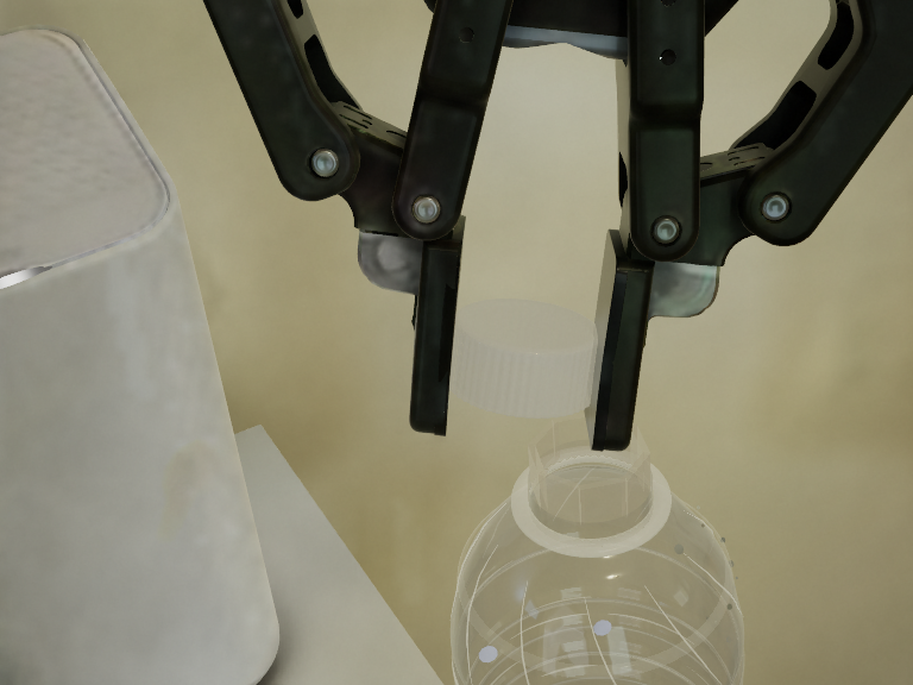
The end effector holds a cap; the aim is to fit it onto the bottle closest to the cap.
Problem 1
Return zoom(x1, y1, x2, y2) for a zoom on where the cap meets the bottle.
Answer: zoom(360, 250, 760, 650)
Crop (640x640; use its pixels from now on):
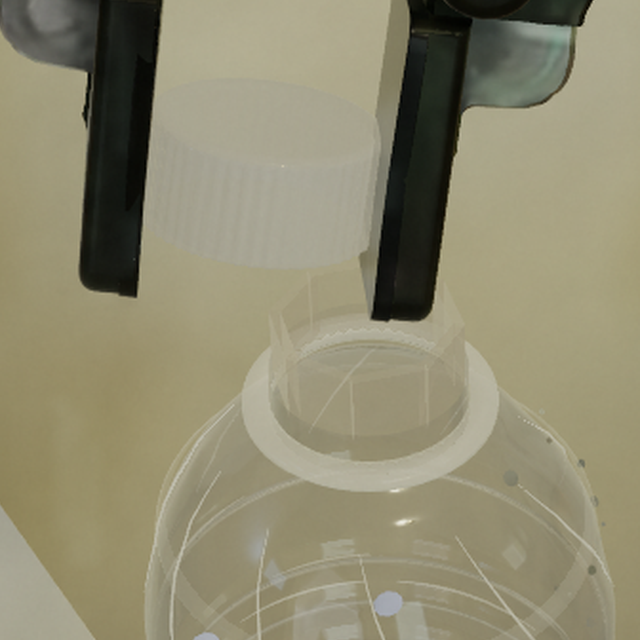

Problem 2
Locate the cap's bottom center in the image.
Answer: (255, 219)

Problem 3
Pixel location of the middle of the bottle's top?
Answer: (366, 318)

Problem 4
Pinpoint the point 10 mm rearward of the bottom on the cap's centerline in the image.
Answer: (265, 143)

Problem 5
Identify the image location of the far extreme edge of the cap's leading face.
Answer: (250, 174)

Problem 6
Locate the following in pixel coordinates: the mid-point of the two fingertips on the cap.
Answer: (252, 276)

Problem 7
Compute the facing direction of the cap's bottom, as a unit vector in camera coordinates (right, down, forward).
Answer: [-0.10, 0.93, 0.37]

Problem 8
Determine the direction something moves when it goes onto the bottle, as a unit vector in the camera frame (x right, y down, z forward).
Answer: [0.09, 0.81, 0.58]

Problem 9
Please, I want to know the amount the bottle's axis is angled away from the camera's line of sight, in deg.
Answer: 50

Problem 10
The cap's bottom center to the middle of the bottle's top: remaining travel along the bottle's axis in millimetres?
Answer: 11.4 mm

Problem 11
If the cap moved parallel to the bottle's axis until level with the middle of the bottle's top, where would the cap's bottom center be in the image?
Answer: (260, 291)

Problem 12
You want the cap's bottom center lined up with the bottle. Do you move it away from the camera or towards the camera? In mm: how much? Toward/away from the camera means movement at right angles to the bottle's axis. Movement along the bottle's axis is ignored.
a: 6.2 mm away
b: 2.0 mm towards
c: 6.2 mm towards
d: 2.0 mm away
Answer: c

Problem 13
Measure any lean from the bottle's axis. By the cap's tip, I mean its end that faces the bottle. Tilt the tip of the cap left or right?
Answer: Right

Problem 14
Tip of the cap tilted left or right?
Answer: Left

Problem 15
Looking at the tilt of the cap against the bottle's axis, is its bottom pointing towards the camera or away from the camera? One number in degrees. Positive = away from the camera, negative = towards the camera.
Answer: -14

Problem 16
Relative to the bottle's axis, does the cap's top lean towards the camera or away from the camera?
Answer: Away
